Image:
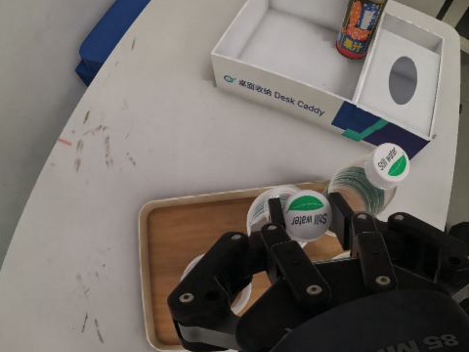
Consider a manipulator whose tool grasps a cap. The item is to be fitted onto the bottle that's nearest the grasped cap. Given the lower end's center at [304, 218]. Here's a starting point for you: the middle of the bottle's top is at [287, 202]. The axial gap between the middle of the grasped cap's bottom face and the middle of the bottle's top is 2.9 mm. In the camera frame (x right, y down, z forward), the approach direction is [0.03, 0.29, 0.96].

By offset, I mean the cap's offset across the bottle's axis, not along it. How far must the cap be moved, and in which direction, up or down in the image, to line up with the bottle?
11.7 mm up

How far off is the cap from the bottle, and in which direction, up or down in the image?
11.7 mm down
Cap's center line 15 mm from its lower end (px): [307, 214]
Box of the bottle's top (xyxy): [269, 184, 306, 220]
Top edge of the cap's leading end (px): [304, 194]
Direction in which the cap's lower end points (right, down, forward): [0.06, 0.25, 0.97]
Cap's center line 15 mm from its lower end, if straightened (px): [308, 213]
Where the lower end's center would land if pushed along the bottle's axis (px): [304, 218]
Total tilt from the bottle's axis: 3°
